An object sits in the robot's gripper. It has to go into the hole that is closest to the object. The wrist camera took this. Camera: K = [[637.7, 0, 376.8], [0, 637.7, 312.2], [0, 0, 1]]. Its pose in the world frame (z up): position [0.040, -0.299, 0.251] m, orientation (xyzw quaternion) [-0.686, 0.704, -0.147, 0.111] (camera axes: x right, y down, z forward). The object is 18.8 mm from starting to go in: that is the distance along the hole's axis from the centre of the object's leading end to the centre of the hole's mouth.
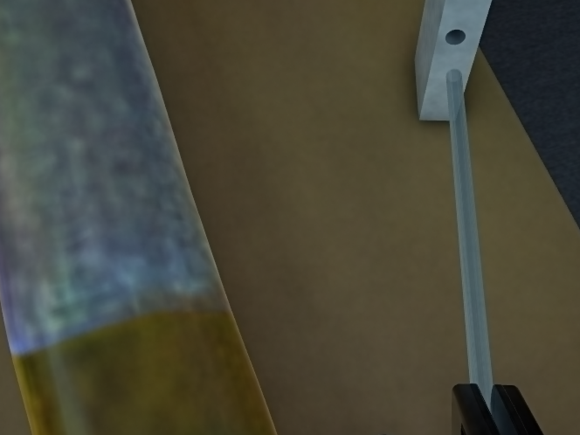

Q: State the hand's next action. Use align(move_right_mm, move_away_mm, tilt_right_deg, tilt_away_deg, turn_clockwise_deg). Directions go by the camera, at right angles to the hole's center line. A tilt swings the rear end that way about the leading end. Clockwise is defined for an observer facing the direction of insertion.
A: align(2.1, 0.0, 0, 13, 0)

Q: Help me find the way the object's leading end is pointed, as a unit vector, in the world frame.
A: [0.97, -0.06, -0.22]

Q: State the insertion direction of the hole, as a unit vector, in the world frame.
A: [1.00, 0.00, 0.00]

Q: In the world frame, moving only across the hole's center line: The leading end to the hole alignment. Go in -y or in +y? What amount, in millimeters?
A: 2.0 mm -y
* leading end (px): [453, 75]
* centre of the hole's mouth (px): [455, 37]
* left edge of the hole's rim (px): [445, 38]
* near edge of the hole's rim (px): [454, 29]
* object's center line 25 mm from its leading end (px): [457, 117]
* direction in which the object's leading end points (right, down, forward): [0.01, -0.83, 0.56]
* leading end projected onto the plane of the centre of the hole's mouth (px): [450, 38]
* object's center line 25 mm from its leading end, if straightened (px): [459, 128]
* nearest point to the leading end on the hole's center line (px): [459, 74]
